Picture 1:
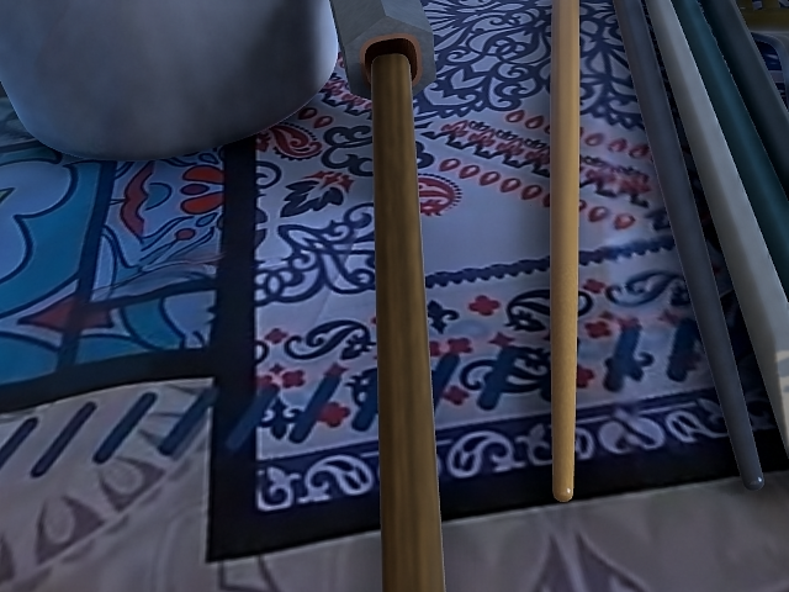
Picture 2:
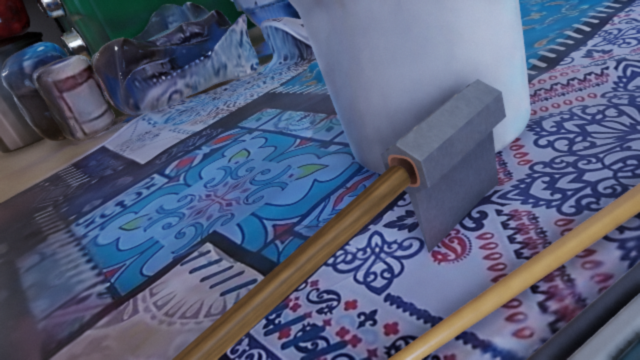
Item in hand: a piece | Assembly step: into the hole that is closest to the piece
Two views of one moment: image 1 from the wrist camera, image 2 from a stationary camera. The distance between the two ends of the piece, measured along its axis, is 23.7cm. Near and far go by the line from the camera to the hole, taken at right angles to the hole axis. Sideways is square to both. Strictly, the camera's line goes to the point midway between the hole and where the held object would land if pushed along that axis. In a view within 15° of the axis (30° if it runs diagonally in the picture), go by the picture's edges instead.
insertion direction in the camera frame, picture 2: [0.70, -0.54, 0.47]

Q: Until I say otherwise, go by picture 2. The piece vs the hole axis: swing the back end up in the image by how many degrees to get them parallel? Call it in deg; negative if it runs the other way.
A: 1

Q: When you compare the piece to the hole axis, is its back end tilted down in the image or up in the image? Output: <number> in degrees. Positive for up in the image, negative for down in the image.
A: -1

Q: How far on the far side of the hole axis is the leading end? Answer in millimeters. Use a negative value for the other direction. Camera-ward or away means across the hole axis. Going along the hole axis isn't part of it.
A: 0.5

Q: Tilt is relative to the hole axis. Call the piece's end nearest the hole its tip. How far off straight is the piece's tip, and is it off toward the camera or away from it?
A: 10°, toward the camera
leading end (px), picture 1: (390, 68)
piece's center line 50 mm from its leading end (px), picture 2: (280, 282)
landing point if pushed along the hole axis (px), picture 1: (390, 66)
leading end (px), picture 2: (402, 173)
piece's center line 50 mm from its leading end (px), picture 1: (399, 267)
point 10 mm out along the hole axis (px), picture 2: (383, 188)
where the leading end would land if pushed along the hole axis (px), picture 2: (403, 172)
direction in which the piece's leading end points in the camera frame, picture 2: [0.73, -0.61, 0.31]
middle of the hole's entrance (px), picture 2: (403, 170)
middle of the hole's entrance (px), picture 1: (391, 64)
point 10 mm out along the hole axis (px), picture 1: (399, 89)

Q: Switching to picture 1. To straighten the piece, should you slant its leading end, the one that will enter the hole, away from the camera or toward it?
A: away

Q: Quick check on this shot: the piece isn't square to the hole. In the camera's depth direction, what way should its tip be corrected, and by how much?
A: Away from the camera, 6°
